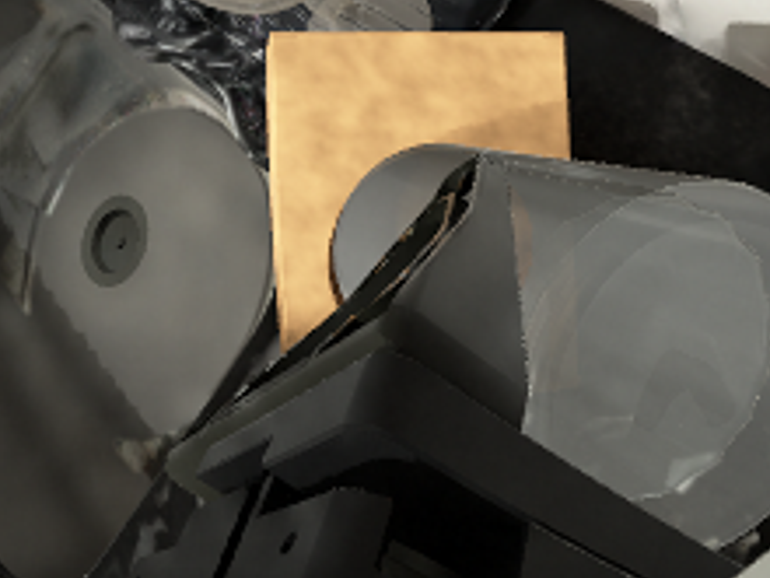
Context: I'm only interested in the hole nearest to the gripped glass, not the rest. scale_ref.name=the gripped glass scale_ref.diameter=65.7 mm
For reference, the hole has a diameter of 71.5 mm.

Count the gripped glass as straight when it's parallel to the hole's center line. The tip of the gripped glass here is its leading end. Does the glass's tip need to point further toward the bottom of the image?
Yes

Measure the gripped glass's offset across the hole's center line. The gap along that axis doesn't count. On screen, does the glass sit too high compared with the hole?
Yes

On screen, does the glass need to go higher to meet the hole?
No

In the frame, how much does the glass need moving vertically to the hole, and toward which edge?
5.6 mm, toward the bottom edge

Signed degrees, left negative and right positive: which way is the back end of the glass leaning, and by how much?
+2°

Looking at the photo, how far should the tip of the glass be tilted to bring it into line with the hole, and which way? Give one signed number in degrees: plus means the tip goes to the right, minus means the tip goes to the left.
2°

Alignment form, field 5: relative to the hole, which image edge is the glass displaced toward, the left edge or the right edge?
Left edge
